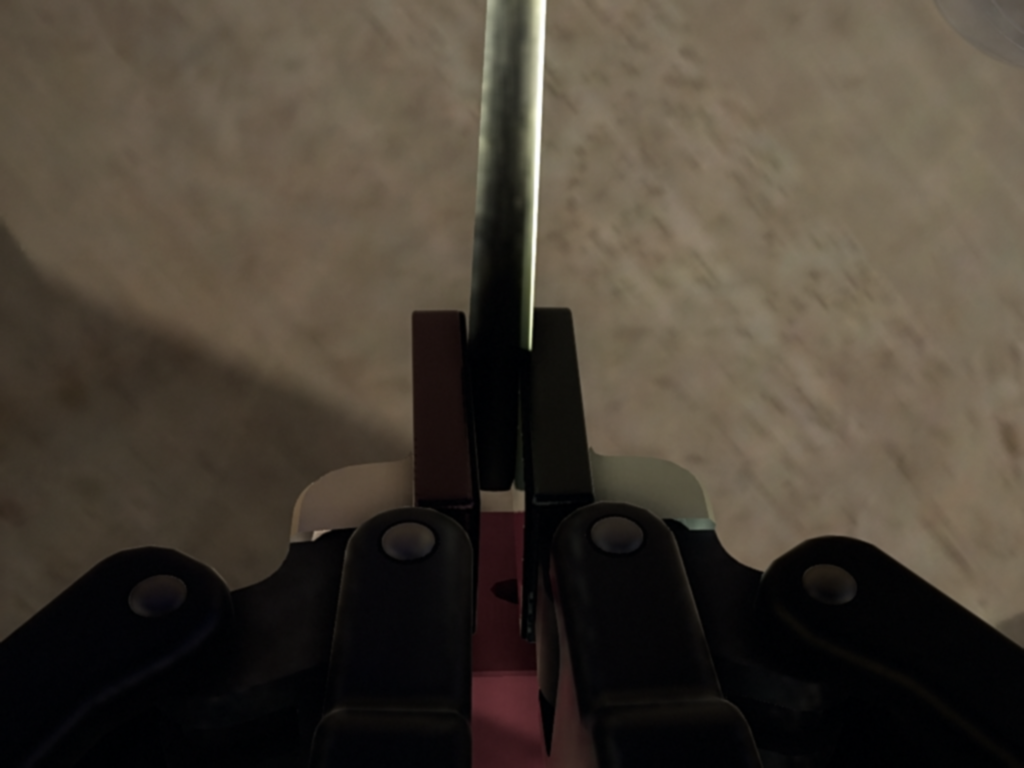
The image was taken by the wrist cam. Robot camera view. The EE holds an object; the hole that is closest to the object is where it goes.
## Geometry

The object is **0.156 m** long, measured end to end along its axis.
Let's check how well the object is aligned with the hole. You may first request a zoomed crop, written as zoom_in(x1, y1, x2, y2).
zoom_in(260, 260, 710, 710)
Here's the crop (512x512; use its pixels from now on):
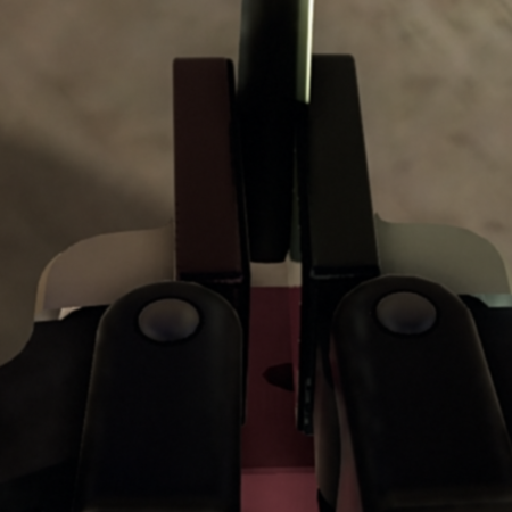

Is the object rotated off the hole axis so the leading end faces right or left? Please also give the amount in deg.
0°

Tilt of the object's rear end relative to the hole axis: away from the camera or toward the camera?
Toward

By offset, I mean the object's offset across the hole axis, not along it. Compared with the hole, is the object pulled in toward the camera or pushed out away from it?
Pulled in

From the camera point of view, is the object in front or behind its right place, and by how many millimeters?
In front, 2.6 mm
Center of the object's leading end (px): (264, 260)
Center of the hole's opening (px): (313, 378)
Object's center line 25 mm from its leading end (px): (274, 66)
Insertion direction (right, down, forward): [-0.05, 0.88, 0.48]
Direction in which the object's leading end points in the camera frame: [-0.05, 0.82, 0.57]
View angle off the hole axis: 51°
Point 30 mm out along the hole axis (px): (328, 157)

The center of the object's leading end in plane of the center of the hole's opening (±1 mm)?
No
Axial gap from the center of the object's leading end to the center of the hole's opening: 0.0181 m
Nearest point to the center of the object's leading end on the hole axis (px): (322, 250)
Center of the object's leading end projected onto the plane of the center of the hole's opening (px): (259, 389)
